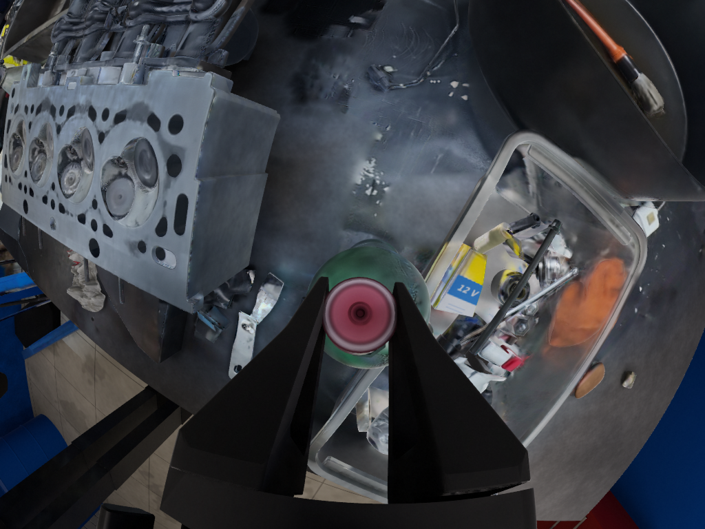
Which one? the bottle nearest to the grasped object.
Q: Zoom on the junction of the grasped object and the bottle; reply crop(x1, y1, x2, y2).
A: crop(280, 250, 420, 390)
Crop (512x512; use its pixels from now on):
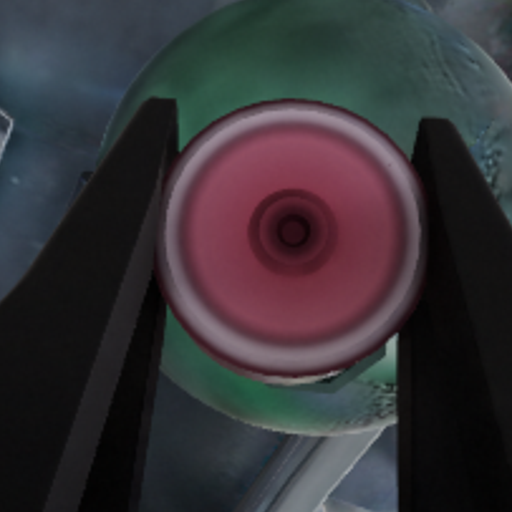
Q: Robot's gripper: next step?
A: Tilt the grasped object's back end 26° away from the camera, pivoting on its leading end. Shift the grasped object 3.3 mm right and 9.6 mm away from the camera. Then guide it straight on.
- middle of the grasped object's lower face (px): (286, 263)
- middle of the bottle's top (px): (308, 318)
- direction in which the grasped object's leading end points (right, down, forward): [-0.01, 0.32, 0.95]
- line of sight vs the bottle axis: 20°
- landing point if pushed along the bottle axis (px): (292, 236)
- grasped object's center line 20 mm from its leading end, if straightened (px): (273, 330)
